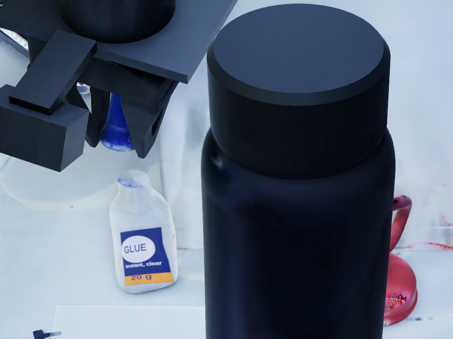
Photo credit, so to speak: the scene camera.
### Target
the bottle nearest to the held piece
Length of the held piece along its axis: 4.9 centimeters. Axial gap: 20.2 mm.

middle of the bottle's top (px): (133, 178)
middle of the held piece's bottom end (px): (120, 142)
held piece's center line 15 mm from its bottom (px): (122, 118)
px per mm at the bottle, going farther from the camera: 1.1
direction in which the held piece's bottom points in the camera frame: [-0.09, 0.87, 0.49]
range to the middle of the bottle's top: 72.4 cm
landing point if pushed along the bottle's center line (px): (123, 171)
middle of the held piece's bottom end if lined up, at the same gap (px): (131, 149)
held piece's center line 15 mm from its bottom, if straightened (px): (118, 119)
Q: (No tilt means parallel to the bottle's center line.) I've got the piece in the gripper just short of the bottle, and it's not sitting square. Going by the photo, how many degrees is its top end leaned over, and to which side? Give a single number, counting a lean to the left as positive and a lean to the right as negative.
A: -7°
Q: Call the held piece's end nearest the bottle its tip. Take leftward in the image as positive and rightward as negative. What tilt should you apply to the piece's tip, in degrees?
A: -7°
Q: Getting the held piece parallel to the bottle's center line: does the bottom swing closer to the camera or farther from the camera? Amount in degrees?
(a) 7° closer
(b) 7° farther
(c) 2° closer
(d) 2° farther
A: b
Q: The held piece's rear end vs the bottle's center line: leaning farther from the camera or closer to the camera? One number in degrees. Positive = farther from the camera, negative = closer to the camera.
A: 7
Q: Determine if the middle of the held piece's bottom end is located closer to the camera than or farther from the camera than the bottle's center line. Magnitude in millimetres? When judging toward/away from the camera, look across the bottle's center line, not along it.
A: farther, 7.5 mm
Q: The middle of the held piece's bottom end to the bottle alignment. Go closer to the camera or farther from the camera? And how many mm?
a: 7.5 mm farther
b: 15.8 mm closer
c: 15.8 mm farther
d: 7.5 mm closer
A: d
